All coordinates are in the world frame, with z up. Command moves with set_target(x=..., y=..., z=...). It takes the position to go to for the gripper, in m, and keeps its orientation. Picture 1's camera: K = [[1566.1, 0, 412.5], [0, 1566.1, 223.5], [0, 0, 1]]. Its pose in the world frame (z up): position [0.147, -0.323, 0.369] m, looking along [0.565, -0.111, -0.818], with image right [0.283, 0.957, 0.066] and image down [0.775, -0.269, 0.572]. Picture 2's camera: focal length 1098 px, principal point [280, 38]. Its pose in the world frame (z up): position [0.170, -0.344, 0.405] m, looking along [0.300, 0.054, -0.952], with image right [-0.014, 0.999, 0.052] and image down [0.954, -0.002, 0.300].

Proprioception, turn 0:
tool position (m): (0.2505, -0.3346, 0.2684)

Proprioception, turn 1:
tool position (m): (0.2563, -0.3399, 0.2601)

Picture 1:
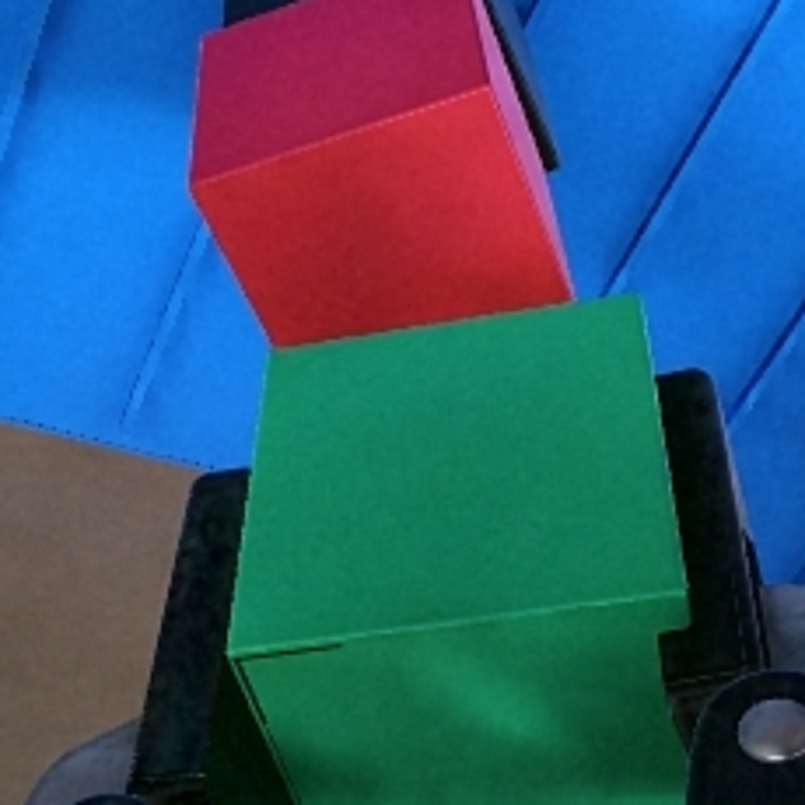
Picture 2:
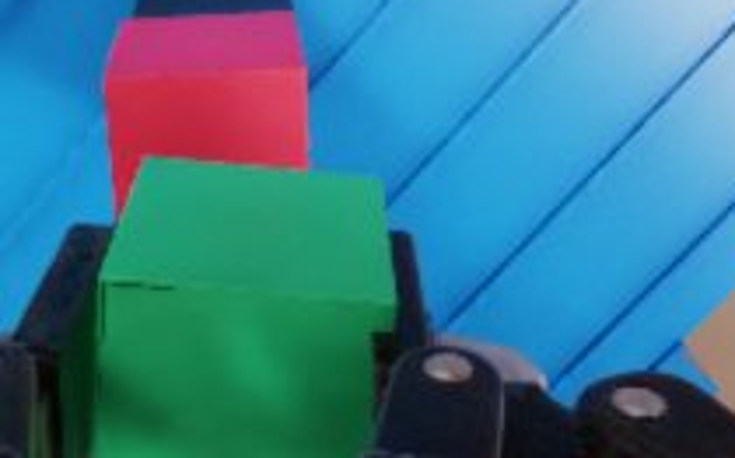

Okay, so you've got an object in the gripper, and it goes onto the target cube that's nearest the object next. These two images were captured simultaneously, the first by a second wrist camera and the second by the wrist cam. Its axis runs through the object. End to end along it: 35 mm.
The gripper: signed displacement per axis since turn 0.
(0.0058, -0.0053, -0.0083)
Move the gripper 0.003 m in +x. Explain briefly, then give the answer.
Now at (0.2563, -0.3399, 0.2601)
Move by (0.0030, 0.0000, 0.0000)
x: 0.2563 + 0.0030 = 0.2593
y: -0.3399 + 0.0000 = -0.3399
z: 0.2601 + 0.0000 = 0.2601
=> set_target(x=0.2593, y=-0.3399, z=0.2601)
